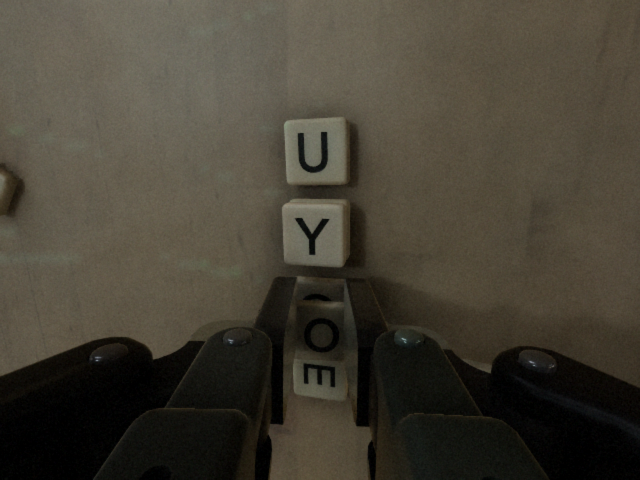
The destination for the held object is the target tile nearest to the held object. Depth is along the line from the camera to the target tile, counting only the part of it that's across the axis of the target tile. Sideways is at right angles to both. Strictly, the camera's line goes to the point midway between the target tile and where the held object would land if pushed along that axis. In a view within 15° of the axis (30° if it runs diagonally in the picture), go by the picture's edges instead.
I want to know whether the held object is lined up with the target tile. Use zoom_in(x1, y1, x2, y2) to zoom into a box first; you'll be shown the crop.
zoom_in(240, 230, 380, 370)
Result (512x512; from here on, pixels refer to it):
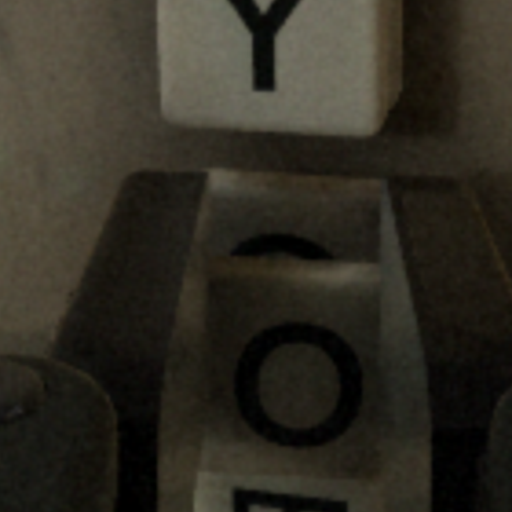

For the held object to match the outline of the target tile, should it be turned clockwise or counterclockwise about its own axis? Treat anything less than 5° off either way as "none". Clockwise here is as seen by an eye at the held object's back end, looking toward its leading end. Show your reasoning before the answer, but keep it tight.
Across its leading end, its midline runs from [189, 352] to [406, 363]
Matched to the target tile, that would run from [189, 356] to [406, 358]
So it's rolled about 3° clockwise
Answer: none

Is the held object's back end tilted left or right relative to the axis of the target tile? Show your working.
Leading end at [297, 357]
10 mm back along its center line: [291, 420]
If it were straight, that would be at [270, 418]
The difference has a component of 20.5 px right
At about 12.64 px/mm, that's 20.5 / 12.64 = 1.6 mm
Its back end leans asin(1.6 / 10) = 9° that way, so its leading end points left
Answer: right

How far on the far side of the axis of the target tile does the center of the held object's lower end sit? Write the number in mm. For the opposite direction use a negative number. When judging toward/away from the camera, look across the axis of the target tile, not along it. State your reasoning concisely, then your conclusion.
Leading end at [297, 357], target tile at [285, 289]
Gap along the axis ≈ 2.9 mm
Pushed straight on, it lands at [304, 342]
Its miss has a component of 37.9 px farther from the camera
Scale that way ≈ 9.92 px/mm
Offset = 37.9 / 9.92 = 3.8 mm
Answer: 3.8
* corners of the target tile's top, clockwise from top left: [179, 182], [391, 196], [391, 397], [187, 376]
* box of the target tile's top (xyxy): [179, 182, 391, 397]
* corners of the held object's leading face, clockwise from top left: [191, 252], [412, 263], [400, 459], [188, 447]
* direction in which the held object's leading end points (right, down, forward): [0.05, -0.24, 0.97]
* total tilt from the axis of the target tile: 10°
